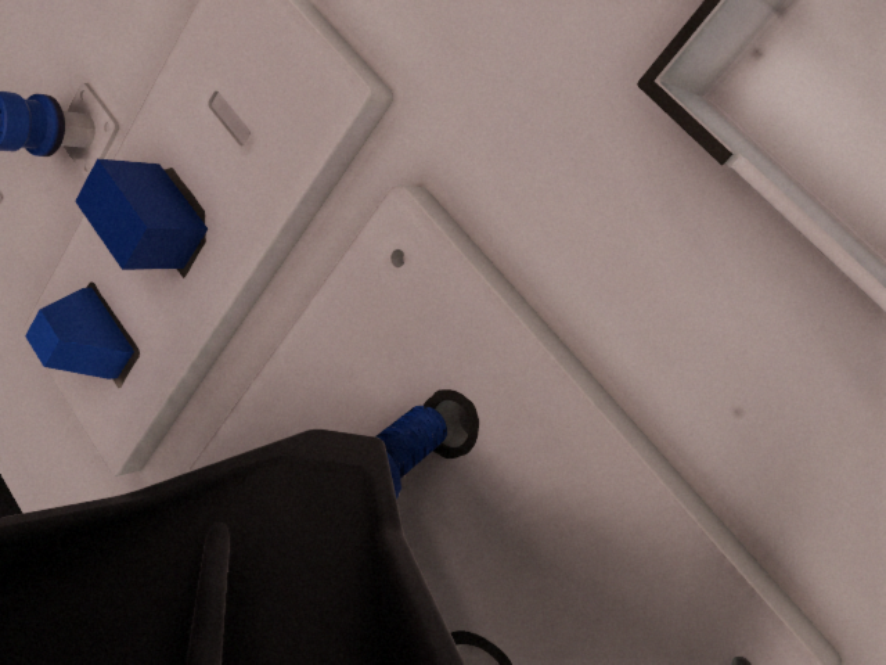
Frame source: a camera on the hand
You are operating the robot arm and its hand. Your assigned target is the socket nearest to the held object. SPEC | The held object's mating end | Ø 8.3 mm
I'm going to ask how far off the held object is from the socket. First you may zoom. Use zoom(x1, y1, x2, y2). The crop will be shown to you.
zoom(360, 370, 500, 510)
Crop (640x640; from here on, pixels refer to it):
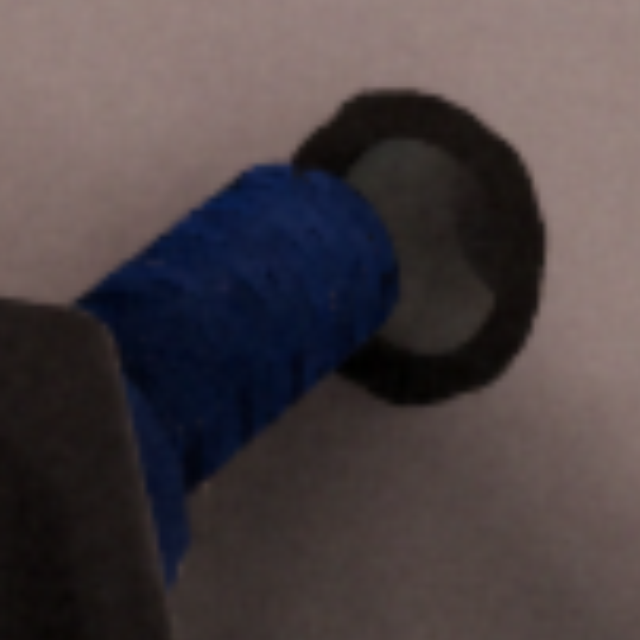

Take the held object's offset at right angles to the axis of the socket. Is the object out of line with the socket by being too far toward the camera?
No

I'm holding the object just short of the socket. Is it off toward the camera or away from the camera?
It's off away from the camera.

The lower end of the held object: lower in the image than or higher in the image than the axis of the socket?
higher

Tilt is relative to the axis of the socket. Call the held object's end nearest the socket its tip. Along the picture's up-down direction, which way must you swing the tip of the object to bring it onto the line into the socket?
Downward

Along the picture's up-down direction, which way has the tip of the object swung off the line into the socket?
Upward
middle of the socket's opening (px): [408, 248]
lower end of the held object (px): [307, 254]
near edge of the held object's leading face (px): [390, 231]
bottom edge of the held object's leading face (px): [349, 349]
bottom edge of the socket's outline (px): [438, 356]
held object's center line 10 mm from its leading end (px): [180, 358]
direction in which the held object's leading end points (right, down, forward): [0.47, -0.31, 0.83]
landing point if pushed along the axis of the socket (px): [341, 245]
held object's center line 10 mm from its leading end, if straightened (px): [155, 296]
